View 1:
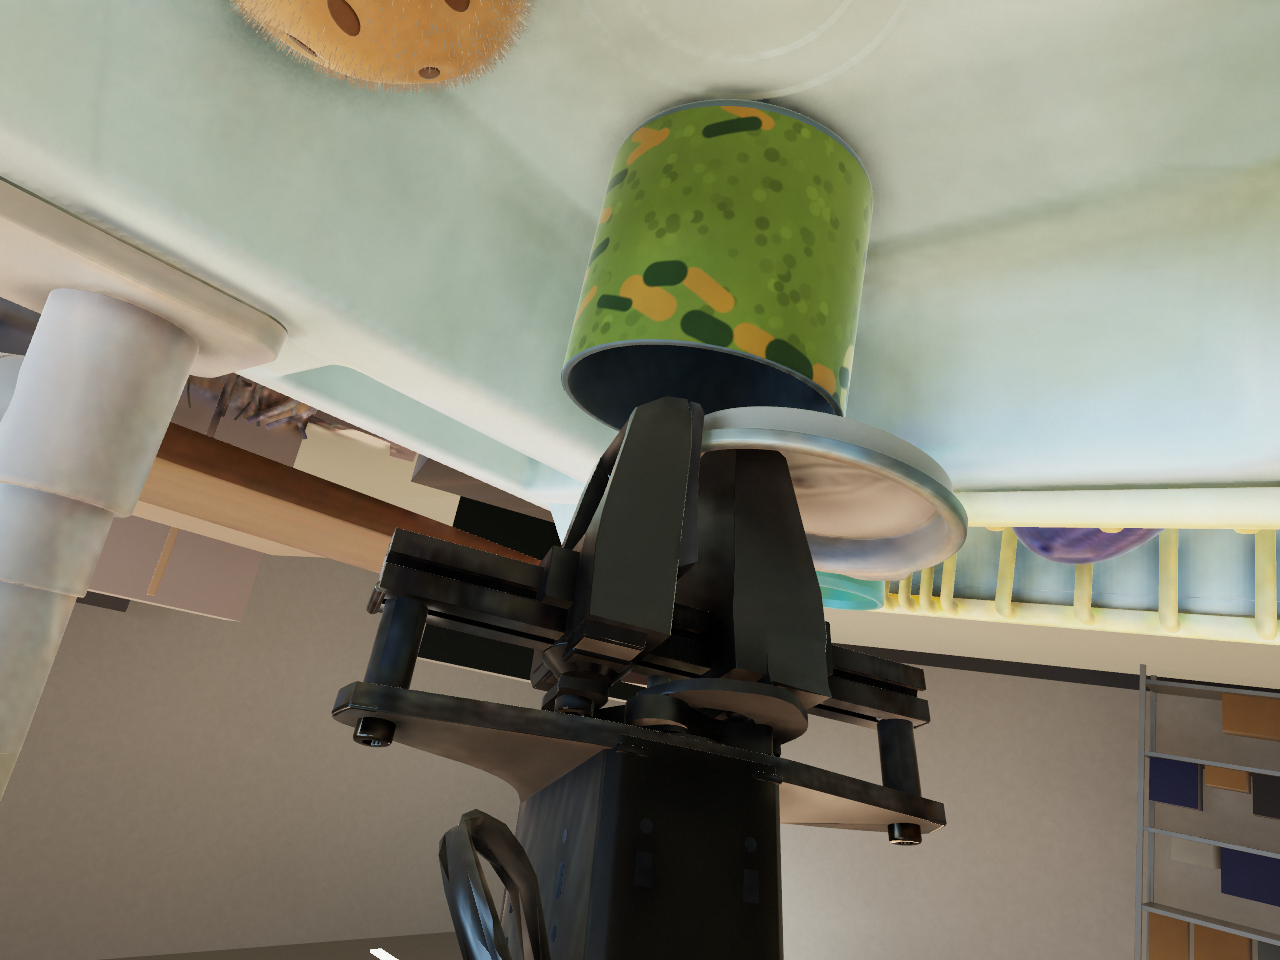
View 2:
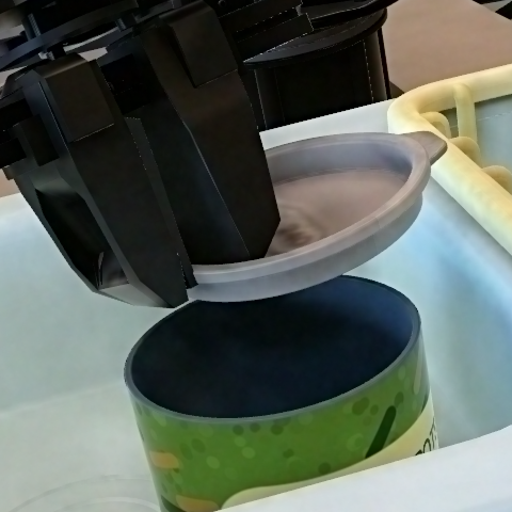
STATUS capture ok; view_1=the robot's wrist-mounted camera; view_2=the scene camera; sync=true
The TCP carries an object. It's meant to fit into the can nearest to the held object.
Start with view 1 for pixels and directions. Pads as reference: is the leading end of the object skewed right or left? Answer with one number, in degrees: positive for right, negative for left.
5
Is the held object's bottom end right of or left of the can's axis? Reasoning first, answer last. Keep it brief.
Leading end at [808, 477], can at [699, 409]
Gap along the axis ≈ 12.6 mm
Pushed straight in, it lands at [815, 423]
Its miss has a component of 117.1 px right
Scale that way ≈ 4.59 px/mm
Offset = 117.1 / 4.59 = 25.5 mm
Answer: right
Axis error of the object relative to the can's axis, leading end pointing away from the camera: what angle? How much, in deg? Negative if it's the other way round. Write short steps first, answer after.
Leading end at [808, 477]
10 mm back along its center line: [799, 520]
If it were straight, that would be at [801, 523]
The difference has a component of 1.3 px towards the camera
At about 1.31 px/mm, that's 1.3 / 1.31 = 1.0 mm
Its rear end leans asin(1.0 / 10) = 6° that way, so its leading end points away from the camera
Answer: 6
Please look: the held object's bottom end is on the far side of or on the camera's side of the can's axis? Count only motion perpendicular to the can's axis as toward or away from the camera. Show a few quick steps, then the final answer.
View 1: leading end at [808, 477], can at [699, 409]
View 2: leading end at [293, 234], can at [270, 340]
Let g be the gap along the axis, d the offset away from view 1's camera, and s the offset to the right in view 1
s ≈ 25.5 mm
In view 1 it looks 10.1 mm out along the axis: 0.93 g + 0.37 d - 0.03 s = 10.1
In view 2 it looks 9.8 mm across the axis (right is positive): 0.89 d + 0.46 s = 9.8
Solving: g = 12.5 mm, d = -2.2 mm
Answer: camera's side
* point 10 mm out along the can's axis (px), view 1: [691, 451]
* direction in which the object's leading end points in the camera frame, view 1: [0.26, -0.89, 0.37]
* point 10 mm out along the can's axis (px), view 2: [261, 298]
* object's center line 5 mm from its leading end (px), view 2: [287, 214]
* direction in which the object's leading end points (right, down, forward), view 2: [0.30, 0.83, 0.48]
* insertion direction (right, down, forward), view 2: [0.18, 0.86, 0.48]
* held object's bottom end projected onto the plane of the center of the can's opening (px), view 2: [303, 284]
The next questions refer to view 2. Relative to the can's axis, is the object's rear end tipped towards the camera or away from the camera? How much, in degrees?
towards, 1°
